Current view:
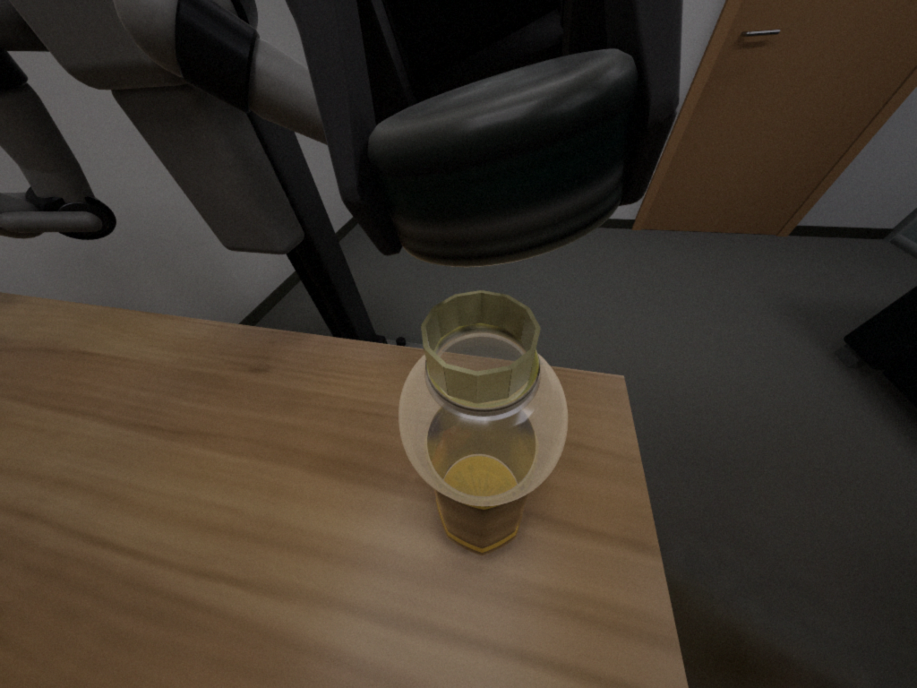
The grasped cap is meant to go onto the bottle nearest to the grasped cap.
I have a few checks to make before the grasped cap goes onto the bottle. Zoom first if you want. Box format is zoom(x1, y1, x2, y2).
zoom(290, 10, 720, 440)
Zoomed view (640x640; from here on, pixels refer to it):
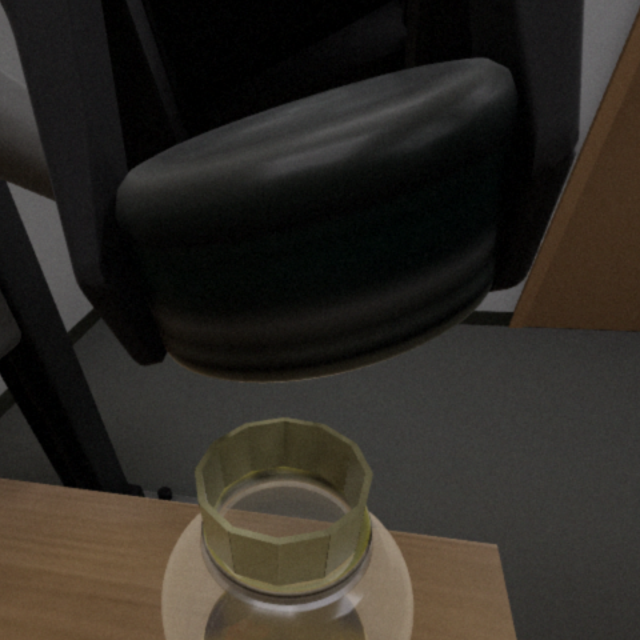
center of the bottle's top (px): (281, 471)
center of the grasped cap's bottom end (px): (313, 295)
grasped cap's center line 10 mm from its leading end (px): (302, 208)
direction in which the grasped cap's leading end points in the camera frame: [0.24, 0.67, 0.70]
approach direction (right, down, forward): [0.06, 0.67, 0.74]
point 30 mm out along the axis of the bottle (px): (281, 327)
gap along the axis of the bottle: 35.4 mm
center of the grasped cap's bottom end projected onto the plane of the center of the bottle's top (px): (303, 481)

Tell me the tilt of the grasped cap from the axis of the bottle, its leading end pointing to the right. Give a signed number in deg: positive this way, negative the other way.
10

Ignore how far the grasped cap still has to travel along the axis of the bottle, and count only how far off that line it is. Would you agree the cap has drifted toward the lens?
Yes
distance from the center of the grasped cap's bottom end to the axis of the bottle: 5.1 mm
